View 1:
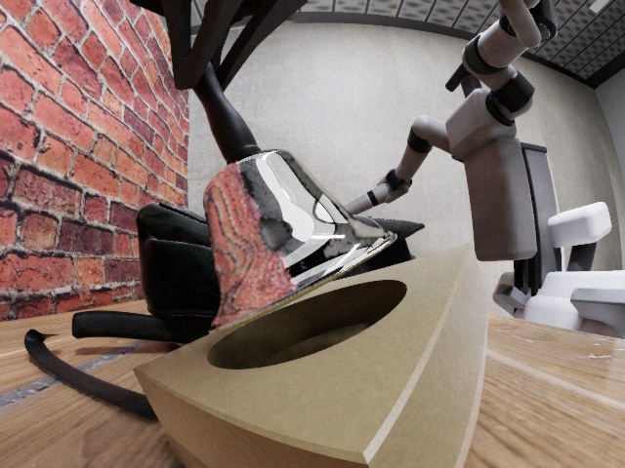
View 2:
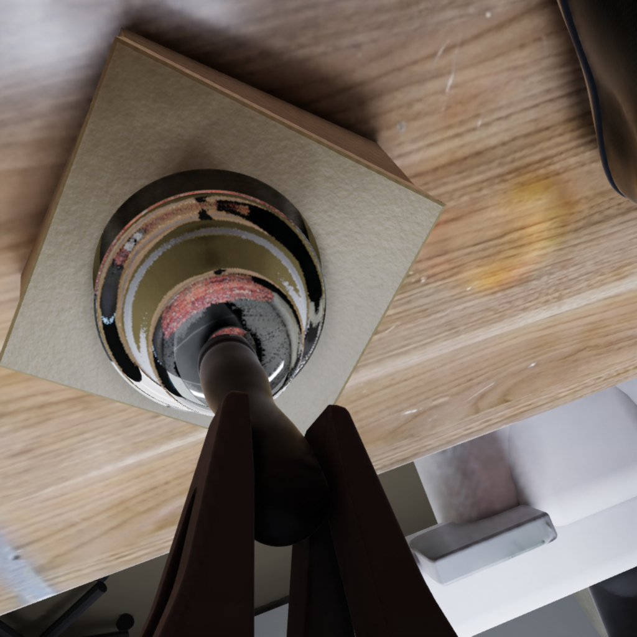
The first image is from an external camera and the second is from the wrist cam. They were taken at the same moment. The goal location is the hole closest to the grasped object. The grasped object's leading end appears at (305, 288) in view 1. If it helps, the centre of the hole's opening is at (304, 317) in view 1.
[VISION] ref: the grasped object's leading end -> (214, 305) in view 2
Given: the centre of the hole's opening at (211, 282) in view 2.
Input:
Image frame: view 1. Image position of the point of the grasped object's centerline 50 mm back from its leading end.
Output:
(246, 173)
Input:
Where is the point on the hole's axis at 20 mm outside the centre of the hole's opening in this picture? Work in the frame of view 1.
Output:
(286, 268)
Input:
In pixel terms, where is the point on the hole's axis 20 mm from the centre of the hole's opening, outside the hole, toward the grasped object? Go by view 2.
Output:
(214, 304)
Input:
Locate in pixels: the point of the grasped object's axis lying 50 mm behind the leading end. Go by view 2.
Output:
(229, 351)
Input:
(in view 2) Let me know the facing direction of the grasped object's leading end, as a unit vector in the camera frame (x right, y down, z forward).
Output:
[-0.23, -0.26, 0.94]
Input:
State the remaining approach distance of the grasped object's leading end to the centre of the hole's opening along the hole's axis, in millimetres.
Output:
11 mm
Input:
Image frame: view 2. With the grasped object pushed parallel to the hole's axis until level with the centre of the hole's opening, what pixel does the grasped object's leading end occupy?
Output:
(213, 293)
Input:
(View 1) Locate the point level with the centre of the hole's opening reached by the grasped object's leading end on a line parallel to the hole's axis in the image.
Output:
(315, 314)
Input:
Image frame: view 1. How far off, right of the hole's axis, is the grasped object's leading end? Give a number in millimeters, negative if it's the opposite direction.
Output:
4
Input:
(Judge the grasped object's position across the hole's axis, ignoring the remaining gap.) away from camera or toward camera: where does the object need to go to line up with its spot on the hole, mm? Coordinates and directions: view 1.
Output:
away from camera, 1 mm
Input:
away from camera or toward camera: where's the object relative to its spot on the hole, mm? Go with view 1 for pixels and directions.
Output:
toward camera, 1 mm
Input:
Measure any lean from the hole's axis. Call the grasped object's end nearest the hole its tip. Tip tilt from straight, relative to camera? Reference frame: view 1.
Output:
4° toward the camera.
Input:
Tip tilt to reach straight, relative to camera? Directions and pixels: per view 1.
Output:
4° away from the camera.
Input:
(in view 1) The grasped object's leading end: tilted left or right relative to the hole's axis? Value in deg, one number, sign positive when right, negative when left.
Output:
7
